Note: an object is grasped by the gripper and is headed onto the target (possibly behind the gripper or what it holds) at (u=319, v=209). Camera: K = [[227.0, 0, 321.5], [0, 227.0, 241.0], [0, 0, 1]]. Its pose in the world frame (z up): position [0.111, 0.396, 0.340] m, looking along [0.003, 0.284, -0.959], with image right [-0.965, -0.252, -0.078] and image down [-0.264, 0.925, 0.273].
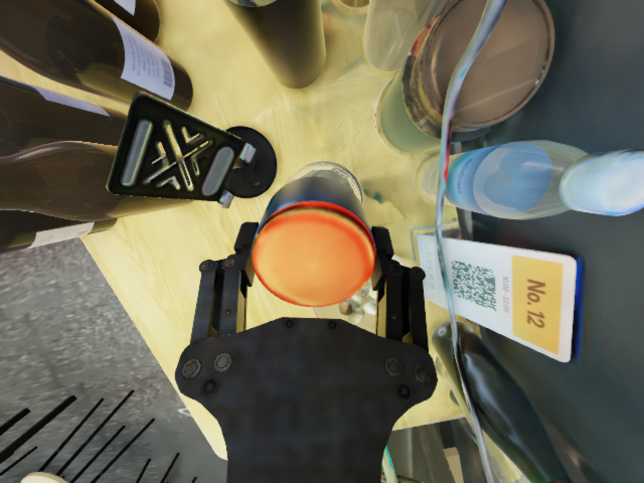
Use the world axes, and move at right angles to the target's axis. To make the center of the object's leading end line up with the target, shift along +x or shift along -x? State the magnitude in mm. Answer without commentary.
+x, 0.9 mm

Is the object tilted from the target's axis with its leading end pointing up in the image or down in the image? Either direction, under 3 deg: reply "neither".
up

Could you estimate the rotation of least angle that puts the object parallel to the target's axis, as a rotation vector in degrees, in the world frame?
[13, 8, 0]

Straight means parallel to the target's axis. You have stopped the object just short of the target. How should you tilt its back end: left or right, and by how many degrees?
Left, 5°

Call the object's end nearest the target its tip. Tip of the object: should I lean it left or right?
Right.

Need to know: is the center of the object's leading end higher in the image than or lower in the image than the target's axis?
lower

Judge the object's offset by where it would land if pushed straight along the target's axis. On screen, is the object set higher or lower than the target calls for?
lower

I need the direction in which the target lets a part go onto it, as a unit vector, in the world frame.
[0.00, 0.00, -1.00]

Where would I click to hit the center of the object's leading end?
(315, 225)

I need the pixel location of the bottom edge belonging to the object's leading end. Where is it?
(315, 265)

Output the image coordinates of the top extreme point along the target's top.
(318, 164)

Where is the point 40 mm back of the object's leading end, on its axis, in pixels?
(313, 263)

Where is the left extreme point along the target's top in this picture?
(277, 208)

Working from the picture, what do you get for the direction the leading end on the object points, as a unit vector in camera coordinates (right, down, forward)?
[-0.01, -0.51, 0.86]

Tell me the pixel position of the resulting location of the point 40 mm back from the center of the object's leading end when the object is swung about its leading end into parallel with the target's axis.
(306, 243)

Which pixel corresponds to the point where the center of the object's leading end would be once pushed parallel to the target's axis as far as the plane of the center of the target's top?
(316, 222)

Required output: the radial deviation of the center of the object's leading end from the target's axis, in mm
9.2 mm
